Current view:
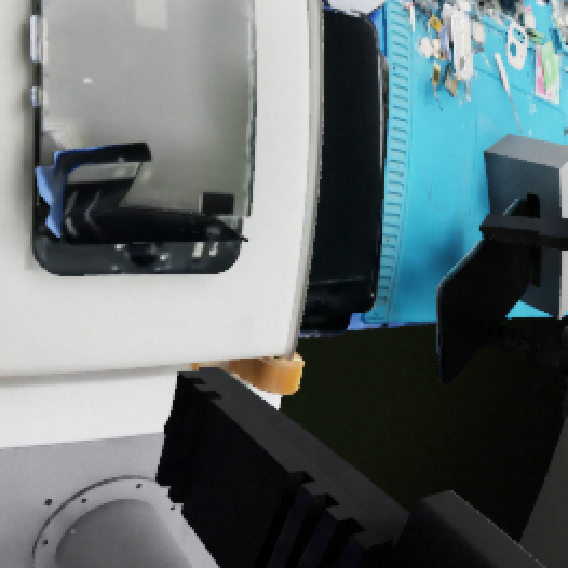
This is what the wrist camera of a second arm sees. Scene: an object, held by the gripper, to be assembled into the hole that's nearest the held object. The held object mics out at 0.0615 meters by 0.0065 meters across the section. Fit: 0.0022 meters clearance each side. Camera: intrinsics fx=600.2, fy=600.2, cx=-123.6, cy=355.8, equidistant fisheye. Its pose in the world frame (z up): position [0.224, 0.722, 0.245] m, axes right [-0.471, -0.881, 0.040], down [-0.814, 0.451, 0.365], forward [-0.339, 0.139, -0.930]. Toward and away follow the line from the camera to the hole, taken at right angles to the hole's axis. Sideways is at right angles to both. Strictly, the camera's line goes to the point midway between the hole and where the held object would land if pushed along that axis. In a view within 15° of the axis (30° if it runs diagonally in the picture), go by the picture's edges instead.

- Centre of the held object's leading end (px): [526, 241]
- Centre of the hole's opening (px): [534, 241]
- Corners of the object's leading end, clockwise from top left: [520, 198], [528, 200], [530, 281], [522, 279]
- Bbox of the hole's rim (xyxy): [526, 193, 541, 286]
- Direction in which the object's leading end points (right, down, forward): [0.87, -0.49, -0.02]
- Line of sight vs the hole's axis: 38 degrees
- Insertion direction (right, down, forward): [0.88, -0.45, -0.14]
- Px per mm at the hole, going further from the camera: 1.1
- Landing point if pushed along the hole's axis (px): [542, 225]
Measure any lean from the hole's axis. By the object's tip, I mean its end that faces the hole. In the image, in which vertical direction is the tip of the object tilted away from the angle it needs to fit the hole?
Up
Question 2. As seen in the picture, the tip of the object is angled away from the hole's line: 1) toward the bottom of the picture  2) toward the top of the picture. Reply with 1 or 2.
2
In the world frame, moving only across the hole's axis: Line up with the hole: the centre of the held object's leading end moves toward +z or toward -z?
-z
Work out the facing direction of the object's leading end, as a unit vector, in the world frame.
[-0.01, -0.99, -0.12]
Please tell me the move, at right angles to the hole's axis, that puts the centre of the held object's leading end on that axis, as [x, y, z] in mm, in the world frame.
[-12.6, 0.0, -7.1]
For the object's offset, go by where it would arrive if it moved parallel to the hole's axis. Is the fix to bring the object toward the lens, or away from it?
Away from the lens, 14.0 mm.
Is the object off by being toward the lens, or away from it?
Toward the lens, 14.0 mm.
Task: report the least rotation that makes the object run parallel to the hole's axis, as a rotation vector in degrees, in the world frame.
[-7, 0, 0]
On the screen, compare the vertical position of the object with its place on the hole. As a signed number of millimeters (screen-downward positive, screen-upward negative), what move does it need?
+3.9 mm
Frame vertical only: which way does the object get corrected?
Toward the bottom
